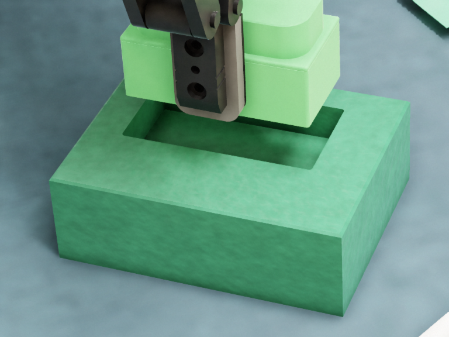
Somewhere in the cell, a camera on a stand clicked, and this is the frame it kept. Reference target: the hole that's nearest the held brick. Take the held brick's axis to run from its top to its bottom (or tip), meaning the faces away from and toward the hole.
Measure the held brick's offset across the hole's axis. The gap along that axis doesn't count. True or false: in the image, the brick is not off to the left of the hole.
True
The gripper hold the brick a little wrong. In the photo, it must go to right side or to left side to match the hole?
Left side
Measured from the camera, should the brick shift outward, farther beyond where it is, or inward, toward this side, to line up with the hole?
Outward
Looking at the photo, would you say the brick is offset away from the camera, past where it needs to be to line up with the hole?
No
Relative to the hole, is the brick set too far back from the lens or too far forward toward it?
Too far forward toward the lens, 2.7 mm.
